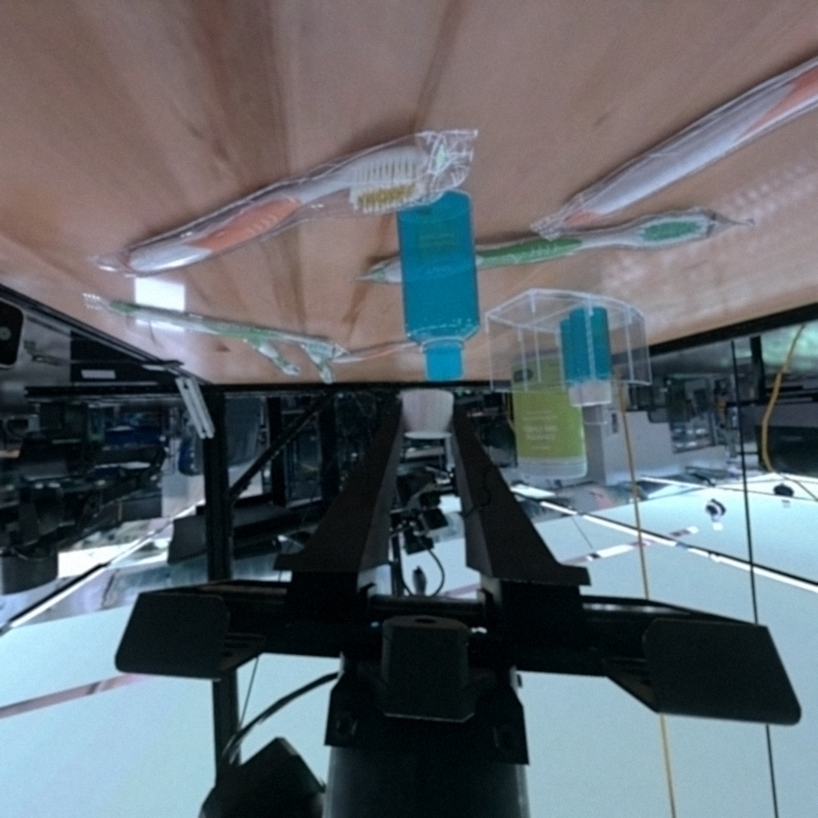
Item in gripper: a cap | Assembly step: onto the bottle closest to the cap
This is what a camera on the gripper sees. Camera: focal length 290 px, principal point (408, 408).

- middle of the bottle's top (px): (445, 377)
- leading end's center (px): (427, 396)
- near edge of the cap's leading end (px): (426, 389)
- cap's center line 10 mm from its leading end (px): (427, 417)
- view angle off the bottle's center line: 81°
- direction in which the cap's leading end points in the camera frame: [0.01, -0.98, 0.22]
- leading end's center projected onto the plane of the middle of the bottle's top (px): (426, 378)
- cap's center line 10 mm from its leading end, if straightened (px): (429, 417)
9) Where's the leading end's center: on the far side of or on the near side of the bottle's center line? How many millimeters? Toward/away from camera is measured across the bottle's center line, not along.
Can't tell exactly from this view: somewhere between 5.0 mm to the near side and 8.0 mm to the far side. I'd look again from closer, or from another side.
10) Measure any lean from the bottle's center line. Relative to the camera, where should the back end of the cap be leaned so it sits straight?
Away from the camera
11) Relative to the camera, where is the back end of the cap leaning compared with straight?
Toward the camera
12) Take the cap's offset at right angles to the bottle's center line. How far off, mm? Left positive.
8.8 mm
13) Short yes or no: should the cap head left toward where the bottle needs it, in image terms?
No
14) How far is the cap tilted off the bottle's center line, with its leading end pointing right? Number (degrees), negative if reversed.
+3
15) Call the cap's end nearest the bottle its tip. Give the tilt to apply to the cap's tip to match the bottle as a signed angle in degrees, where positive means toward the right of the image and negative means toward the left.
-3°
